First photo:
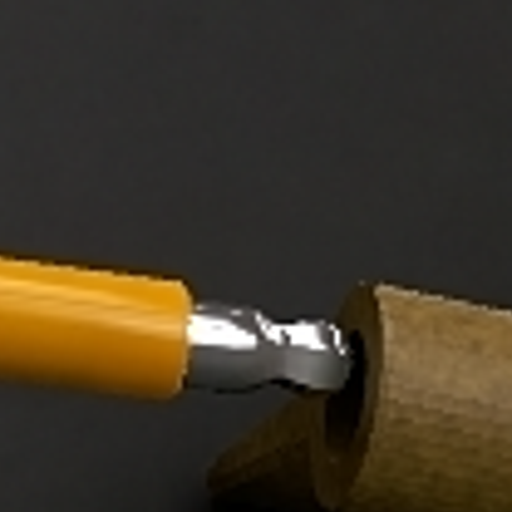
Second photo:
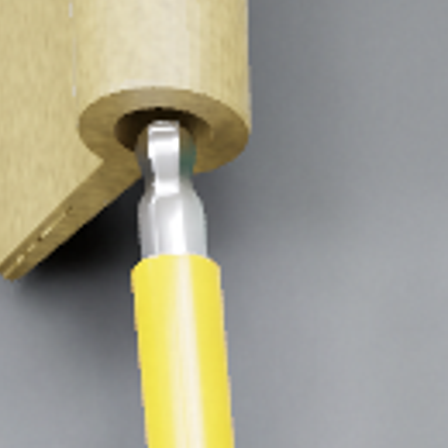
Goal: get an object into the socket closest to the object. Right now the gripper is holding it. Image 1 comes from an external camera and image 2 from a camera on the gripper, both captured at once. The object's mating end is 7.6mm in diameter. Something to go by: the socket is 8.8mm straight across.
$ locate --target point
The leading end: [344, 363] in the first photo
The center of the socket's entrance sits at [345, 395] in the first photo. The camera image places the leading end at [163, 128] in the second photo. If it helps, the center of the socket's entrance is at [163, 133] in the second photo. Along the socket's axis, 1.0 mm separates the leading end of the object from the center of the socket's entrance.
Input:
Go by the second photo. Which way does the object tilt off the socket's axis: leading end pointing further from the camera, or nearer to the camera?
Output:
Nearer

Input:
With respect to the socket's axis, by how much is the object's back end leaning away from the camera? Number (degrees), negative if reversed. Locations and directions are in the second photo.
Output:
3

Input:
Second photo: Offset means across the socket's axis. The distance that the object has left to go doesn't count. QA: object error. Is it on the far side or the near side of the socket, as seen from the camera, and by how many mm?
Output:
Near side, 3 mm

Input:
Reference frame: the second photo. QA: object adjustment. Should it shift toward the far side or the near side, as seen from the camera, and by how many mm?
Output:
Far side, 3 mm
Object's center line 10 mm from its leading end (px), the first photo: [196, 344]
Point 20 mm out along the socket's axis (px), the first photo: [54, 334]
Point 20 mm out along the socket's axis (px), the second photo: [172, 370]
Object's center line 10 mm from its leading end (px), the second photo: [174, 253]
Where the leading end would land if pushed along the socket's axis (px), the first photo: [359, 366]

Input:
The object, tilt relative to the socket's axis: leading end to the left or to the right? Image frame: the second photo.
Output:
Left
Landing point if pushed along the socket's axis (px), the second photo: [163, 115]

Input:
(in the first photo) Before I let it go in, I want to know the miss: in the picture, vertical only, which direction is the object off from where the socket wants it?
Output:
Up

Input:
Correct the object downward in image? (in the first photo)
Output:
Yes
